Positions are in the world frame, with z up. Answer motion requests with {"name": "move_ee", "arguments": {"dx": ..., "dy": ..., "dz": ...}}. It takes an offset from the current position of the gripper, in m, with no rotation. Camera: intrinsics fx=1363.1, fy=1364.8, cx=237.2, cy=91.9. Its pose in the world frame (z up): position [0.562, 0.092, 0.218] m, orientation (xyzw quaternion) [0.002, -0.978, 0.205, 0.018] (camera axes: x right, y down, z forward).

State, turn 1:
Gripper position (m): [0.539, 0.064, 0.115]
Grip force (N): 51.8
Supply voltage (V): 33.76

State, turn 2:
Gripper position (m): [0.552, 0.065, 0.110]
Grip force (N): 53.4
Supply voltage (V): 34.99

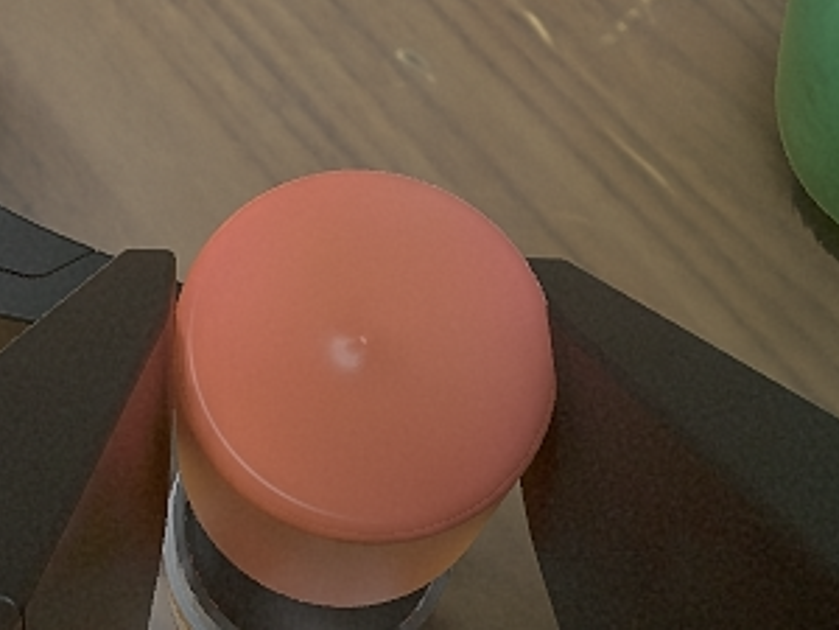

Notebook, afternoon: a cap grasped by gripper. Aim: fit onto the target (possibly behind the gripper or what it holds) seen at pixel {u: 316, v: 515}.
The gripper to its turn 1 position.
{"name": "move_ee", "arguments": {"dx": -0.013, "dy": -0.001, "dz": 0.005}}

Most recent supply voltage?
34.99 V

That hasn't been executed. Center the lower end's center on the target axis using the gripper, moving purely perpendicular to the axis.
{"name": "move_ee", "arguments": {"dx": 0.002, "dy": 0.006, "dz": 0.000}}

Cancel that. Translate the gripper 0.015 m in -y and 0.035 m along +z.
{"name": "move_ee", "arguments": {"dx": 0.000, "dy": -0.015, "dz": 0.035}}
